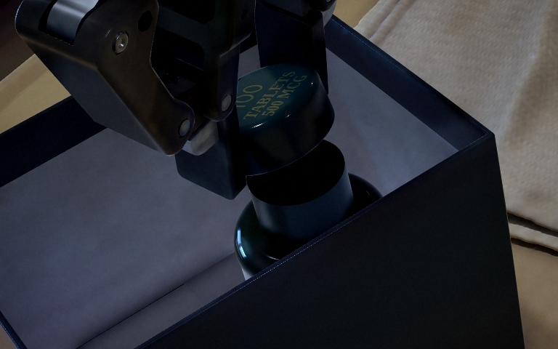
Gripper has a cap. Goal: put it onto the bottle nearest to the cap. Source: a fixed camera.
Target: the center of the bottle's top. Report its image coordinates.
[295, 170]
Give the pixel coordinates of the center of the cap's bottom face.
[276, 137]
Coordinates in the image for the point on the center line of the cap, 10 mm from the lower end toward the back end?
[263, 111]
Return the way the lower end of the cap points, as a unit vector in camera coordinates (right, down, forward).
[0.39, 0.78, 0.48]
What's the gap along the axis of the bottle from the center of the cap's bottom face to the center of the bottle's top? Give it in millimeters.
7.5 mm
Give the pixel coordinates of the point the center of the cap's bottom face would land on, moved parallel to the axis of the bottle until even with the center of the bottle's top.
[281, 155]
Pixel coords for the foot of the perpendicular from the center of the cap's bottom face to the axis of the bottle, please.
[290, 152]
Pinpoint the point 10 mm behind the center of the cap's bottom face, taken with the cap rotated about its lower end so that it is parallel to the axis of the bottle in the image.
[269, 113]
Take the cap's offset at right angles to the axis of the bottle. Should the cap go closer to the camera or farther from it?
Closer
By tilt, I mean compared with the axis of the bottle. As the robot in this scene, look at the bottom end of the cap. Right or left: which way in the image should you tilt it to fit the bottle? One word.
left
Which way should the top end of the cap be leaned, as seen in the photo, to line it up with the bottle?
Right
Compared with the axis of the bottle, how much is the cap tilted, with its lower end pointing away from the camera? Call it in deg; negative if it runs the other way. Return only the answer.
-12
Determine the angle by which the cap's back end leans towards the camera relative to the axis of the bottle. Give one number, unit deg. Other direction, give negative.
-12
